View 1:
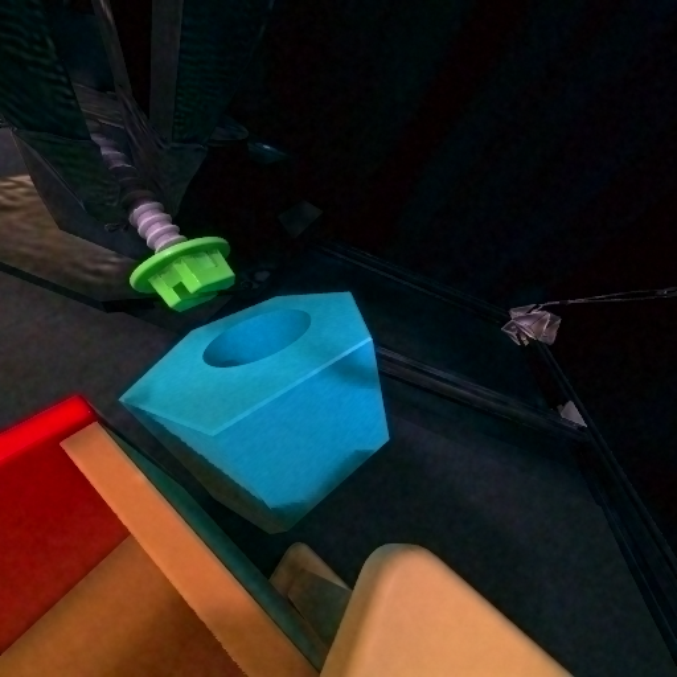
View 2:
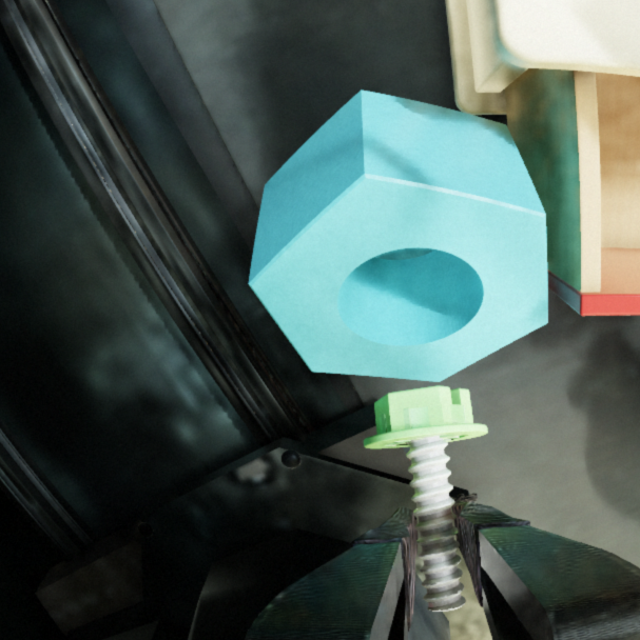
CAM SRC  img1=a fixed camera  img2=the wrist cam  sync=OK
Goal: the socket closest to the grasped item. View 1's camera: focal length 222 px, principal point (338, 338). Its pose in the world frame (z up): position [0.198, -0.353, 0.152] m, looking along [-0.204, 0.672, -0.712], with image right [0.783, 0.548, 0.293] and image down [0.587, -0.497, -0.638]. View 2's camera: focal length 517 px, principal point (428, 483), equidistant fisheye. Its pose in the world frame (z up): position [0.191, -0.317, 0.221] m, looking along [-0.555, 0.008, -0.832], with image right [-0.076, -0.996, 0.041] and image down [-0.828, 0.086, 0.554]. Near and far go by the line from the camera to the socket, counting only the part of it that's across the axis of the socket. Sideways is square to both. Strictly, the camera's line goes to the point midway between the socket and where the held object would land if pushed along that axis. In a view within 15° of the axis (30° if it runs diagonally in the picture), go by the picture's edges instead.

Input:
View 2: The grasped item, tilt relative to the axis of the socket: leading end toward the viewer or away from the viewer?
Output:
toward
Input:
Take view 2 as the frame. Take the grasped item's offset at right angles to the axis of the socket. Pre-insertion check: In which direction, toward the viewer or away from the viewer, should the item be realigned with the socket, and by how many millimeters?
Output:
Toward the viewer, 23.6 mm
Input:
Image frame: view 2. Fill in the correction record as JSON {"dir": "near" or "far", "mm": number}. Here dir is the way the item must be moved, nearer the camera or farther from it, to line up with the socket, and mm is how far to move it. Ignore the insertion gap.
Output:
{"dir": "near", "mm": 23.6}
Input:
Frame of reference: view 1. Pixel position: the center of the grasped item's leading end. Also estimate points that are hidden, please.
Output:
(206, 294)
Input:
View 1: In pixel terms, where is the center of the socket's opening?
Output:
(259, 333)
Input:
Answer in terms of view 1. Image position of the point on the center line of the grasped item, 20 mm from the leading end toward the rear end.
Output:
(170, 245)
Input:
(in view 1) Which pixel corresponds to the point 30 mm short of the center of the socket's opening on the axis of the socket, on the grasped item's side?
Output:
(217, 241)
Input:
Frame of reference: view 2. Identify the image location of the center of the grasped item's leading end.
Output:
(420, 395)
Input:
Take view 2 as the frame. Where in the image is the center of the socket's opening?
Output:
(410, 301)
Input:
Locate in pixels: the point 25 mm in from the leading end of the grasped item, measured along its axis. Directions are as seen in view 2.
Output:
(431, 484)
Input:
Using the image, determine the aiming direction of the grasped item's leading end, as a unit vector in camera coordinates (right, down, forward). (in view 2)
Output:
[-0.12, -0.99, 0.00]
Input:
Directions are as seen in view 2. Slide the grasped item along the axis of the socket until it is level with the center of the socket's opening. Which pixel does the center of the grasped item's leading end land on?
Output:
(415, 355)
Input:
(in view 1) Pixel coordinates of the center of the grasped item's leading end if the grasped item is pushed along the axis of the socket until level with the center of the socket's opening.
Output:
(224, 326)
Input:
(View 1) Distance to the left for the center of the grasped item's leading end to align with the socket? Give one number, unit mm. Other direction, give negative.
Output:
-9.9
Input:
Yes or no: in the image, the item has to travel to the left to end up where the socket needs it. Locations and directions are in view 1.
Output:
No
